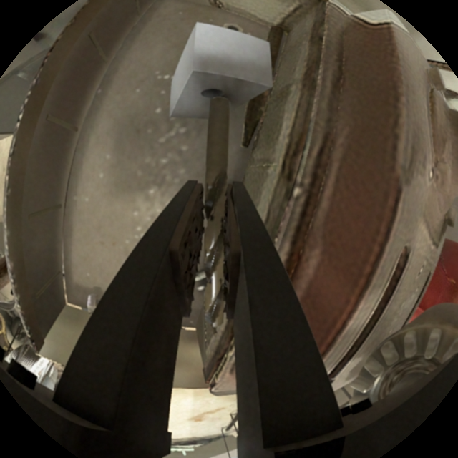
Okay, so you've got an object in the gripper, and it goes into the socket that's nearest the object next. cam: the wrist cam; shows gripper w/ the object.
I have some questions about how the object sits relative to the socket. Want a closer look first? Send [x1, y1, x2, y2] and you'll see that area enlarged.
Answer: [170, 80, 270, 180]
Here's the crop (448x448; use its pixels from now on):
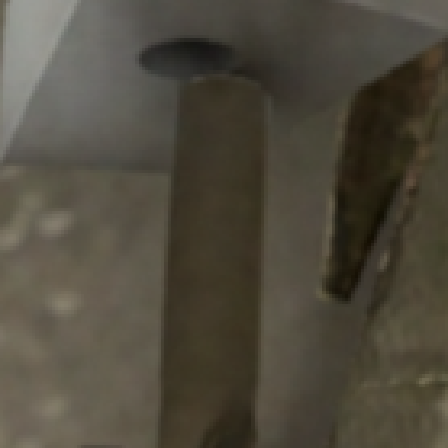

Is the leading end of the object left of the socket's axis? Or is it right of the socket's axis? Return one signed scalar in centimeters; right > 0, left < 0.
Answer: 0.35

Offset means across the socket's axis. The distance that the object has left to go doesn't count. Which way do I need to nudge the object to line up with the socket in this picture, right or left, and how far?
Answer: Left, 3.5 mm

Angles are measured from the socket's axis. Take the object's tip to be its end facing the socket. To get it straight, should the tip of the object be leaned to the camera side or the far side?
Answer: Lean it 7° to the camera side.

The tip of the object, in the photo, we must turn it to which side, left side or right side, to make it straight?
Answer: left

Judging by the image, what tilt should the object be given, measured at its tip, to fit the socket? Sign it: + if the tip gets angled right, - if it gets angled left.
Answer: -2°

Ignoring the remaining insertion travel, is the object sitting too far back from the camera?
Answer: Yes.

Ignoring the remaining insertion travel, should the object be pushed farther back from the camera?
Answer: No.

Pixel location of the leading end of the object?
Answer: x=222, y=93

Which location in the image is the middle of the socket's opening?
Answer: x=190, y=60

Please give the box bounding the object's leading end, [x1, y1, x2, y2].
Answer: [176, 71, 269, 114]

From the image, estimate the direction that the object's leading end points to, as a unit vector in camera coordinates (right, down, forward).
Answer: [0.03, -0.99, -0.15]

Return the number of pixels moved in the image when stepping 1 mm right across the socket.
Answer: 9.6

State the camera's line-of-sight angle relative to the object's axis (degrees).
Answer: 60°

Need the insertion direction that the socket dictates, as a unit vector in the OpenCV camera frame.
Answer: [0.00, -0.96, -0.28]

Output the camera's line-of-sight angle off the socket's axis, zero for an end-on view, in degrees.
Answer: 65°

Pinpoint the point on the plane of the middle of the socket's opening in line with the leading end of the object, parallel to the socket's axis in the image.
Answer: x=223, y=79

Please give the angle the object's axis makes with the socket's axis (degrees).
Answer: 7°
